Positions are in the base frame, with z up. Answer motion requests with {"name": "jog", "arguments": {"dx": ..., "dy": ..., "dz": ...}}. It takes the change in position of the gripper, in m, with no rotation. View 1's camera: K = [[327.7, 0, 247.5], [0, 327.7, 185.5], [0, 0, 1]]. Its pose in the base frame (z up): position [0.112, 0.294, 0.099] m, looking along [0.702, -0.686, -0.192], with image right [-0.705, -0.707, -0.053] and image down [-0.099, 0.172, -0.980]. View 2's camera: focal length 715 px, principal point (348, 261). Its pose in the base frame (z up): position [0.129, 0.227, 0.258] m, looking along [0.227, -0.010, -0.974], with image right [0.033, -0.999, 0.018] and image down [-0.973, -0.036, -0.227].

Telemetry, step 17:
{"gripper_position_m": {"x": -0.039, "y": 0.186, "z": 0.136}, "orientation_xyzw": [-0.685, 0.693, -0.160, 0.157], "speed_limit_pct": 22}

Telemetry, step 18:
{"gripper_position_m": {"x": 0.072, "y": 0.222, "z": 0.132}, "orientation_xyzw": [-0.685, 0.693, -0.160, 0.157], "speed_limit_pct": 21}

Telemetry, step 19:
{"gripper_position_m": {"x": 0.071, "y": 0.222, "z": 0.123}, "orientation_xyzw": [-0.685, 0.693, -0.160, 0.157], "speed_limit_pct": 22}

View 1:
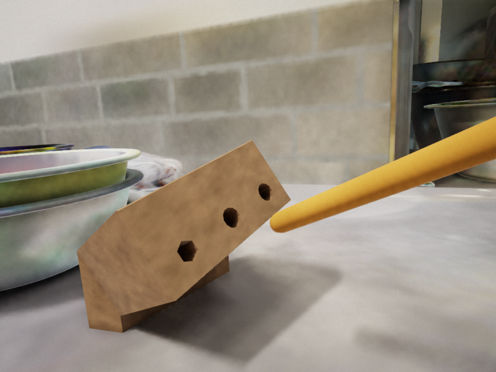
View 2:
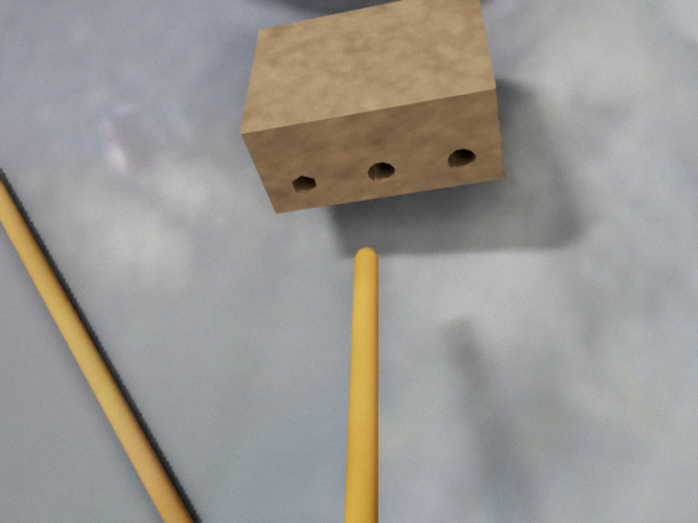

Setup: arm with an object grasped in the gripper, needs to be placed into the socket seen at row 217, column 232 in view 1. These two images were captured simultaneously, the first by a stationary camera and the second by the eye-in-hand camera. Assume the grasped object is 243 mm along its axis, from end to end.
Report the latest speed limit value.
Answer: 22%
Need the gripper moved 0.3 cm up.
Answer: {"name": "jog", "arguments": {"dx": 0.000, "dy": 0.000, "dz": 0.003}}
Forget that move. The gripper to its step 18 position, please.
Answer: {"name": "jog", "arguments": {"dx": 0.001, "dy": 0.000, "dz": 0.009}}
